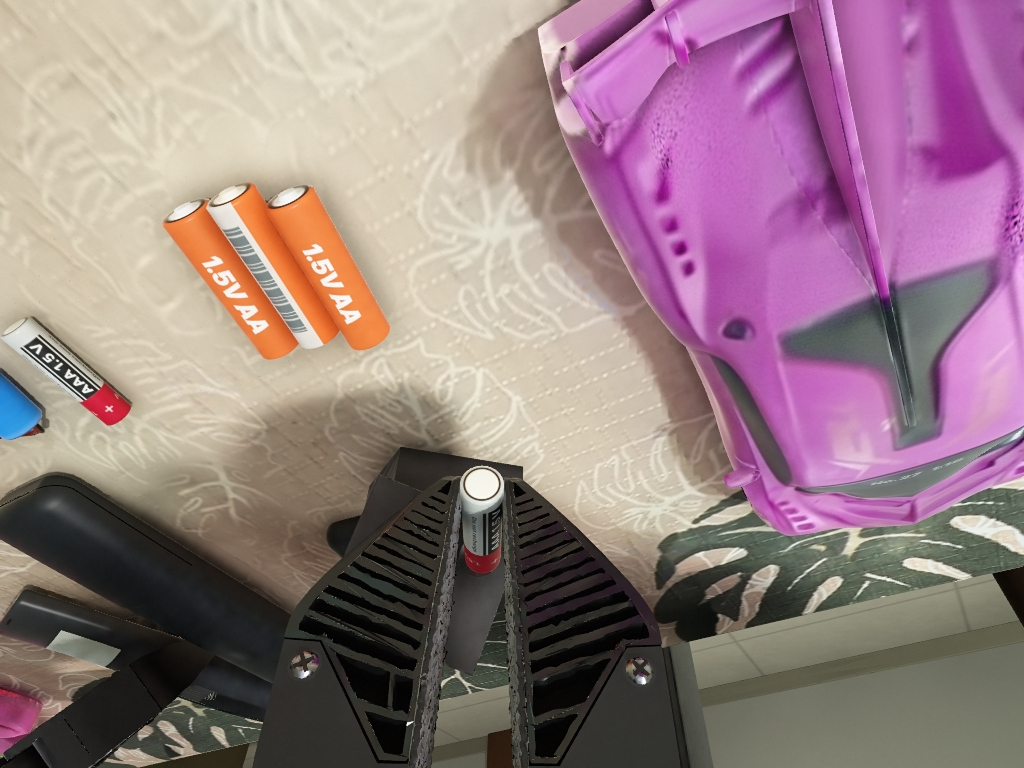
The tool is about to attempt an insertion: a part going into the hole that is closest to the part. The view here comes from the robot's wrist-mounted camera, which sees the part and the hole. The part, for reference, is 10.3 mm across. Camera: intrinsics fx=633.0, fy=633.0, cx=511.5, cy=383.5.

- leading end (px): (482, 558)
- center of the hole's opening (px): (478, 556)
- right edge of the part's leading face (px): (500, 558)
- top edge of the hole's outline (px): (478, 536)
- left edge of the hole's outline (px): (459, 556)
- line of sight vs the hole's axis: 3°
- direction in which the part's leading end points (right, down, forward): [-0.03, 0.61, 0.79]
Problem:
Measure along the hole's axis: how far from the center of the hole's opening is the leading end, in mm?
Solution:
Can't tell exactly from nearly end-on: roughly 6 to 27 mm. A side view would help.
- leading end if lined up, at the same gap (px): (476, 559)
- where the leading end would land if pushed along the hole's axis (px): (484, 555)
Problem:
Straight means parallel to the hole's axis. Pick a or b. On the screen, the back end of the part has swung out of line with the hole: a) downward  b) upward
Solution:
b
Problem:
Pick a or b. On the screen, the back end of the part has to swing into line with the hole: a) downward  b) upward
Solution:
a
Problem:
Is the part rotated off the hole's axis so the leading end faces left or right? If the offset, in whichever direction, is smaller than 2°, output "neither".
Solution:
neither
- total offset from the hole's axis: 1.8 mm
